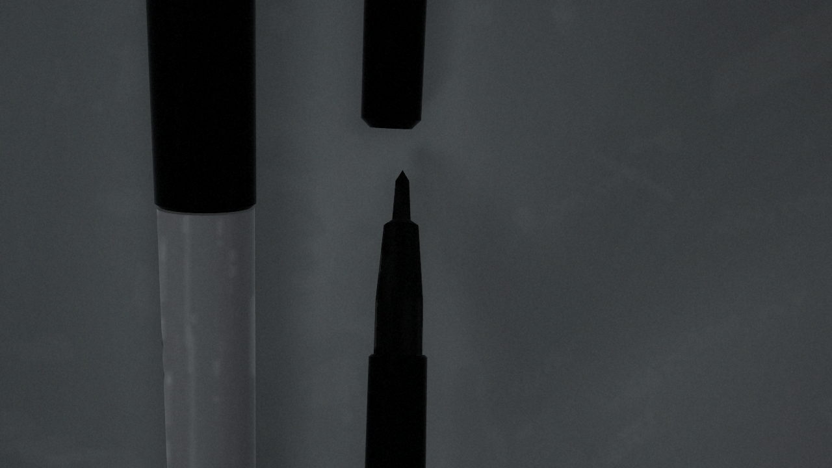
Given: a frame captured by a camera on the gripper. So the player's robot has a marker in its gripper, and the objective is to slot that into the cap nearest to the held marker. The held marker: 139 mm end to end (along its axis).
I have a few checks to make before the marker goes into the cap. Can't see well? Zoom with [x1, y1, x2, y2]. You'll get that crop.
[290, 80, 600, 390]
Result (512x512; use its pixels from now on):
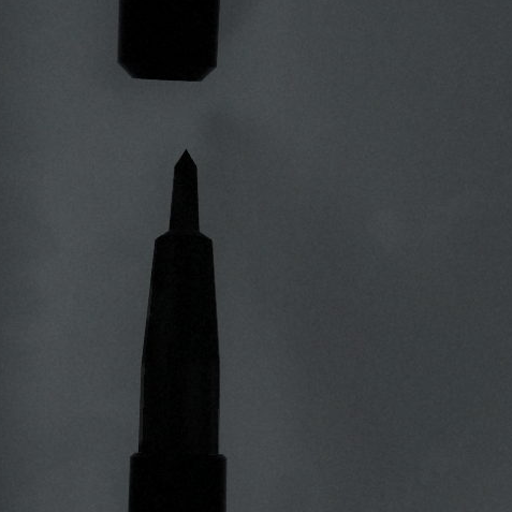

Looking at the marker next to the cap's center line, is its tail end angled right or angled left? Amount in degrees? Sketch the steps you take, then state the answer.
Leading end at [186, 149]
30 mm back along its center line: [179, 437]
If it were straight, that would be at [174, 415]
The difference has a component of 3.5 px right
At about 9.44 px/mm, that's 3.5 / 9.44 = 0.4 mm
Its tail end leans asin(0.4 / 30) = 1° that way, so its leading end points left
Answer: right, 1°

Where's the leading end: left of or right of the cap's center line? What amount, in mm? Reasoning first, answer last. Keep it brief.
Leading end at [186, 149], cap at [166, 79]
Gap along the axis ≈ 7.2 mm
Pushed straight in, it lands at [189, 80]
Its miss has a component of 22.5 px right
Scale that way ≈ 9.69 px/mm
Offset = 22.5 / 9.69 = 2.3 mm
Answer: right, 2.3 mm

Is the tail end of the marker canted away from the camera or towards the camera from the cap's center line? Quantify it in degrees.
towards, 24°
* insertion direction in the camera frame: [0.05, -0.98, -0.21]
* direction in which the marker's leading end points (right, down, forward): [0.02, -0.98, 0.21]
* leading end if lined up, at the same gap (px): [163, 149]
